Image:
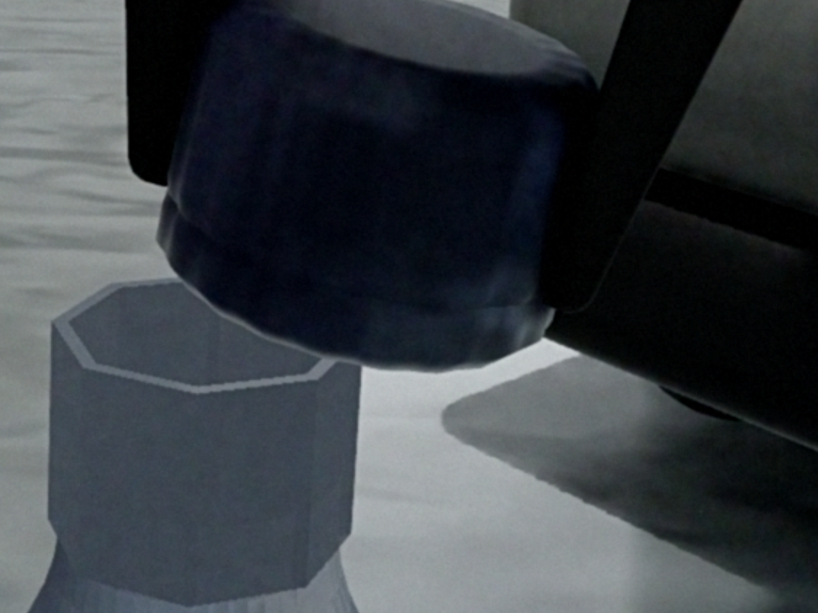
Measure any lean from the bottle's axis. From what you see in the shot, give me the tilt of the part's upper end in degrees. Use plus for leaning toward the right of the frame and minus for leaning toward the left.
9°
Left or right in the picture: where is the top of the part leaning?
Right
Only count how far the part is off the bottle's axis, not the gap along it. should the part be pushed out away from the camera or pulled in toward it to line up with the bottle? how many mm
pushed out away from the camera, 14.1 mm
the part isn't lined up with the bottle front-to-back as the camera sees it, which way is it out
forward, toward the camera
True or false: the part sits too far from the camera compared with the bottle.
False
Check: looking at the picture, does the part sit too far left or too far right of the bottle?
Too far right
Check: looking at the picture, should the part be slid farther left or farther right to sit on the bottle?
Farther left
